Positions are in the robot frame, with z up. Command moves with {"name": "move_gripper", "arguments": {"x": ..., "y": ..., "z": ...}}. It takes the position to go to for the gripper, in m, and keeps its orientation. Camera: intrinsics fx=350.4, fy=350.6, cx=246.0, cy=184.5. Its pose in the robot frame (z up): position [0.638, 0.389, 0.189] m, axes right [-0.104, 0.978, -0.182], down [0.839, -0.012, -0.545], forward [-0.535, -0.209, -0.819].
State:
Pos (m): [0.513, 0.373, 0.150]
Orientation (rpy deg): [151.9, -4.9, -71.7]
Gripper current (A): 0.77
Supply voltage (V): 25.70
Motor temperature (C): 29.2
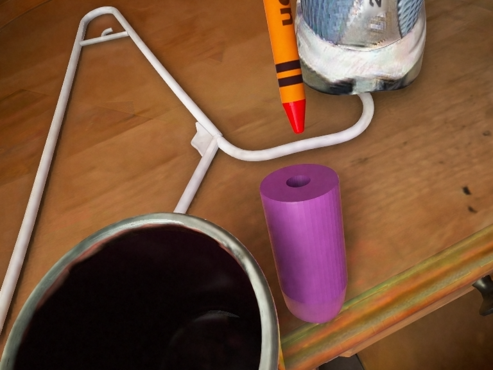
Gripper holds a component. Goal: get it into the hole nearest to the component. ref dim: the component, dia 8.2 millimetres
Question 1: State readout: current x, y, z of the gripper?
[0.513, 0.373, 0.150]
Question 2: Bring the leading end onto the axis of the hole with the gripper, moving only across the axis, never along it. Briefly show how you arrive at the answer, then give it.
Now at [0.513, 0.373, 0.150]
Move by [0.002, -0.003, 0.001]
x: 0.513 + 0.002 = 0.515
y: 0.373 - 0.003 = 0.370
z: 0.150 + 0.001 = 0.151
Answer: {"name": "move_gripper", "arguments": {"x": 0.515, "y": 0.370, "z": 0.151}}
